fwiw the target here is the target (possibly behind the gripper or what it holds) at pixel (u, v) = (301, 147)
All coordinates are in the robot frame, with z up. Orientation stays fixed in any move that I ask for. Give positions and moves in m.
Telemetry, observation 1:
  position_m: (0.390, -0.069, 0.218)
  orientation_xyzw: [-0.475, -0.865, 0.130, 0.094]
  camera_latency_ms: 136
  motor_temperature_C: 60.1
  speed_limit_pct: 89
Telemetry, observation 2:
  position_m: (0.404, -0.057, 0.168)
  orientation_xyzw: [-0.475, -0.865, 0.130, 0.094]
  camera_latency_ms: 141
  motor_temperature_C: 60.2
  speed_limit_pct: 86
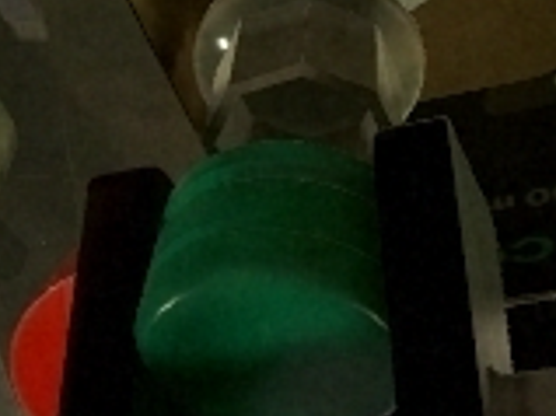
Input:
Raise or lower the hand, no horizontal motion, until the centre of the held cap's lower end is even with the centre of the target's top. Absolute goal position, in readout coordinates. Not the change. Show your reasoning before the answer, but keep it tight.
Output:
Now at (0.404, -0.057, 0.168)
Move by (0.000, 0.000, -0.008)
x: 0.404 + 0.000 = 0.404
y: -0.057 + 0.000 = -0.057
z: 0.168 - 0.008 = 0.160
Final answer: (0.404, -0.057, 0.160)
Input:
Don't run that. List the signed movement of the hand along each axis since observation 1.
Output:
(0.014, 0.012, -0.050)
